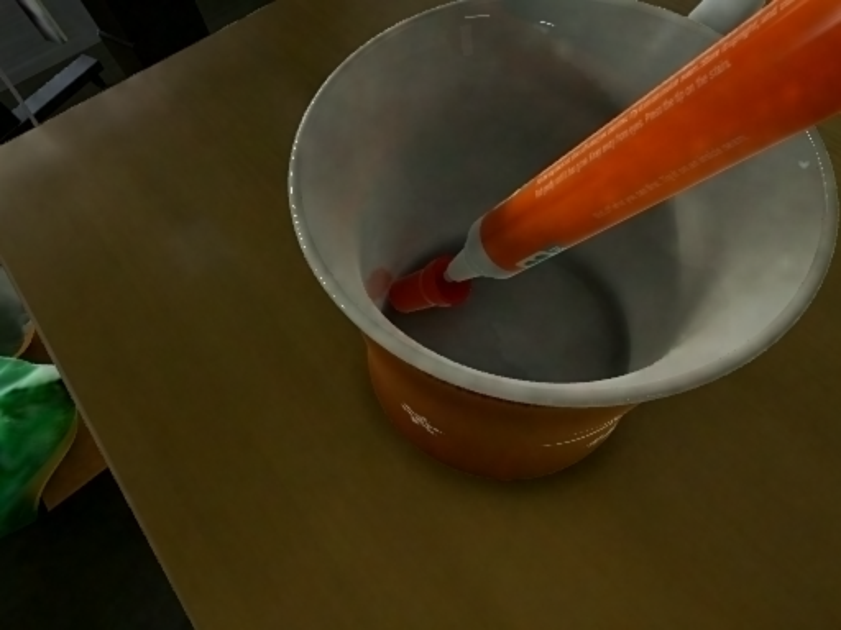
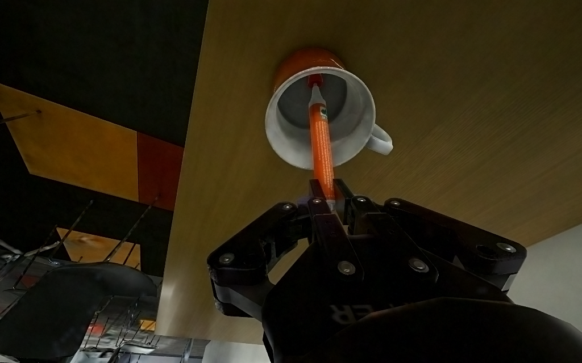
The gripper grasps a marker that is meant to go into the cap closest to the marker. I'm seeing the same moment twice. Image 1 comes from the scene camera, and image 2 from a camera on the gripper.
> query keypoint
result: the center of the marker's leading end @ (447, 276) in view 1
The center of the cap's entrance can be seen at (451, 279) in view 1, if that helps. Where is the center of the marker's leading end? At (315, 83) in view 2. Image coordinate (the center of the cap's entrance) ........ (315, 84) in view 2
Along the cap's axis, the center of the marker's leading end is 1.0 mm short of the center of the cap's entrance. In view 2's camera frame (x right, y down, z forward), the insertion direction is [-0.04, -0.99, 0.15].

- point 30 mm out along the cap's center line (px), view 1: (526, 256)
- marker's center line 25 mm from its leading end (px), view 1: (495, 247)
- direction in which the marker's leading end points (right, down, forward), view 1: [-0.43, 0.23, 0.87]
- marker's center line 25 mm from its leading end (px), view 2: (317, 104)
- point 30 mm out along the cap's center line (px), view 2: (317, 111)
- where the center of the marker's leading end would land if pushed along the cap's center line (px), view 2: (315, 83)
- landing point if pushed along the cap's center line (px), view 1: (445, 277)
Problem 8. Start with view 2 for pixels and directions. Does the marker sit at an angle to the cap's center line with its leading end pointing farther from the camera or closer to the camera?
farther
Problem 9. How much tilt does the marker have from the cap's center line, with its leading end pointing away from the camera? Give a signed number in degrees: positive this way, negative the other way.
10
